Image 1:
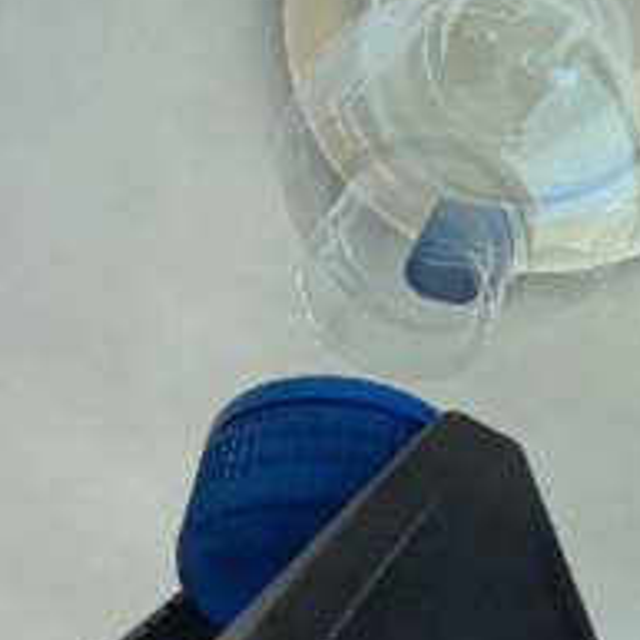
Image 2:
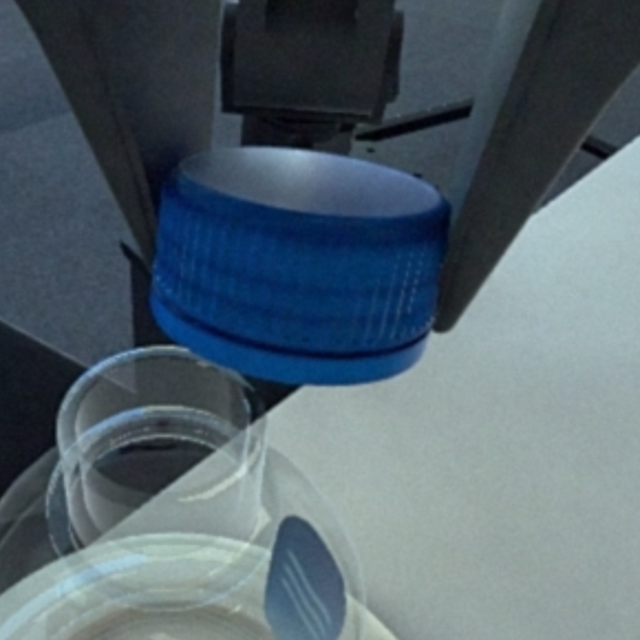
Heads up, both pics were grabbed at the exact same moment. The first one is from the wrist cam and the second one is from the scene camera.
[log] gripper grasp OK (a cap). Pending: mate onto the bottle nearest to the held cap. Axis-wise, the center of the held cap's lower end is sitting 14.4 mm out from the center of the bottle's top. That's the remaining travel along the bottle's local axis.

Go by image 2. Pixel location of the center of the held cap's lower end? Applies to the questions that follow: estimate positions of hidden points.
(285, 314)
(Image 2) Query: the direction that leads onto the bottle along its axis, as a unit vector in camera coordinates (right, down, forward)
[0.00, 0.78, 0.63]
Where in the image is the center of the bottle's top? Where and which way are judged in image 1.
(392, 299)
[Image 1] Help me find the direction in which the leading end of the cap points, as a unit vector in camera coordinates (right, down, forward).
[0.08, -0.64, 0.77]
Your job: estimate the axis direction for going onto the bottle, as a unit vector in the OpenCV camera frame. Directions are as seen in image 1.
[0.29, -0.46, 0.84]
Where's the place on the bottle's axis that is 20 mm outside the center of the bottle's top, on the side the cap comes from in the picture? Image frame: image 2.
(160, 296)
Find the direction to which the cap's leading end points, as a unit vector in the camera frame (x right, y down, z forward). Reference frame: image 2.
[-0.09, 0.91, 0.40]
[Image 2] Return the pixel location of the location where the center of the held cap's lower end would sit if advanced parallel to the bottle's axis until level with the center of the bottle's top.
(274, 398)
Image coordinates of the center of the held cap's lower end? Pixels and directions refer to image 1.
(338, 460)
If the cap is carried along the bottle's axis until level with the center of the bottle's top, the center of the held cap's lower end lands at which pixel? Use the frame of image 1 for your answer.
(372, 386)
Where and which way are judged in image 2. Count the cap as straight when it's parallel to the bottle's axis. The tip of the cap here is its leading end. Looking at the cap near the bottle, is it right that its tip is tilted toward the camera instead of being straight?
Yes
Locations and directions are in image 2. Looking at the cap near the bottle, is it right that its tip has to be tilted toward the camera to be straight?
No
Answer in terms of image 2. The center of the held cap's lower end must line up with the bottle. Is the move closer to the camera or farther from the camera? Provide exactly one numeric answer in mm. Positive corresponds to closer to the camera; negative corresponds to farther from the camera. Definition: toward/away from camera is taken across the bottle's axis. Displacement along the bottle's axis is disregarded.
5
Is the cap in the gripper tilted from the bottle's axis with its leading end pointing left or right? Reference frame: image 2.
Left
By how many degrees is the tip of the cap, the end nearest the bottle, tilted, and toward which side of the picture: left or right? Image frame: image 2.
4° to the left
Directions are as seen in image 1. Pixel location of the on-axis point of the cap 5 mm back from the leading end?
(333, 498)
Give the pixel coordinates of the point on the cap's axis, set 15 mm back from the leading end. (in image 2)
(306, 191)
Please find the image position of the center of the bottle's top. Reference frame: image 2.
(162, 418)
